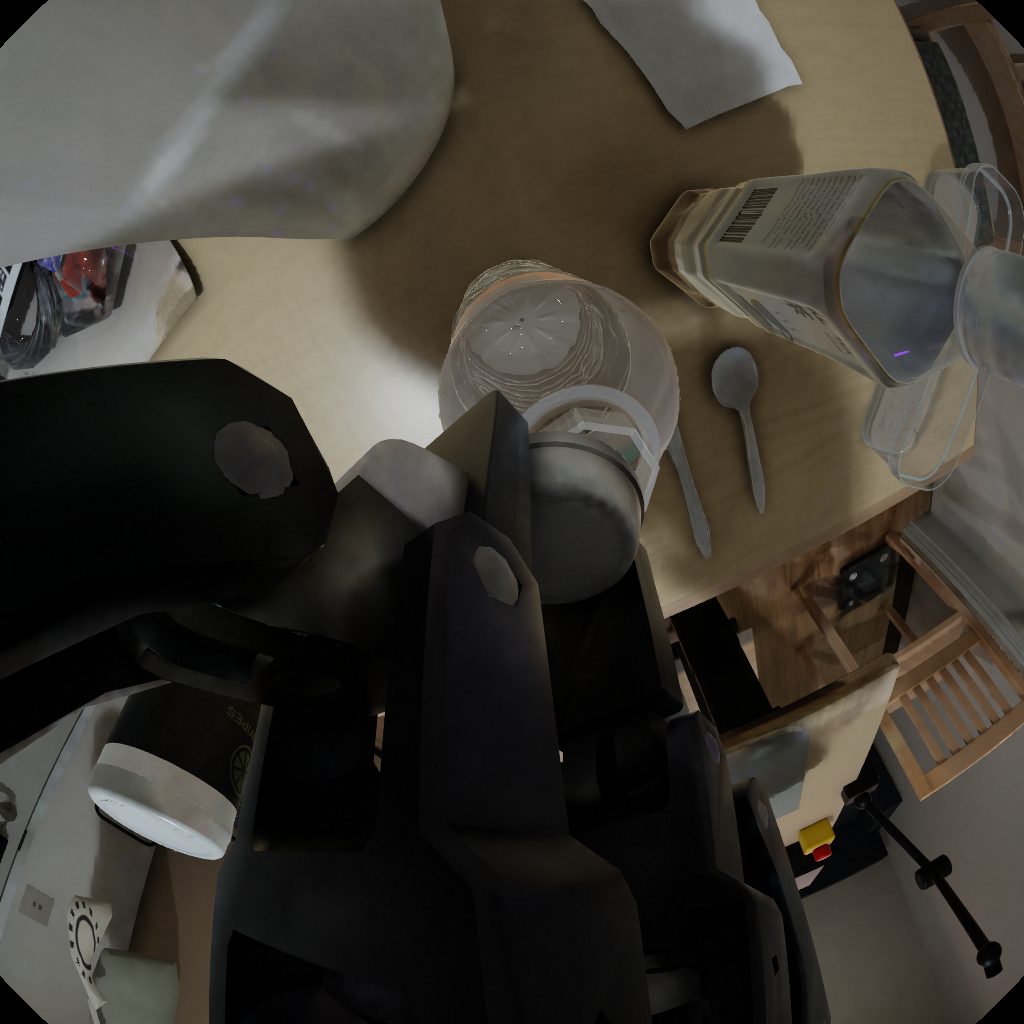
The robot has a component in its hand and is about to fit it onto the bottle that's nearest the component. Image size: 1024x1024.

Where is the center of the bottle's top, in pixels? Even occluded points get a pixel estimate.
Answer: (594, 483)
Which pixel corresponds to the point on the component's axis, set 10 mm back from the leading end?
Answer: (552, 547)
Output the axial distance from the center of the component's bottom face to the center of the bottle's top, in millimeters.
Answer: 5
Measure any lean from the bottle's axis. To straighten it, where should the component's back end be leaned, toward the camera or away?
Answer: It should be leaned toward the camera.
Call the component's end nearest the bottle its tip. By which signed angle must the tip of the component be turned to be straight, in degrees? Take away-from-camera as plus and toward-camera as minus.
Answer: +5.0°
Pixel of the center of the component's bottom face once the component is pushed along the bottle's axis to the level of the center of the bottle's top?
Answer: (549, 491)
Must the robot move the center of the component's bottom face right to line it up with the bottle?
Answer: Yes
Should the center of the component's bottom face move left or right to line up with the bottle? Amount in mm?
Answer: 8 mm right
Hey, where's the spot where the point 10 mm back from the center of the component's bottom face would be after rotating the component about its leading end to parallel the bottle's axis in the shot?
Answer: (561, 540)
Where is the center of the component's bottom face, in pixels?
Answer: (553, 505)
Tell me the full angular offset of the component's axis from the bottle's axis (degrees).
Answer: 10.9
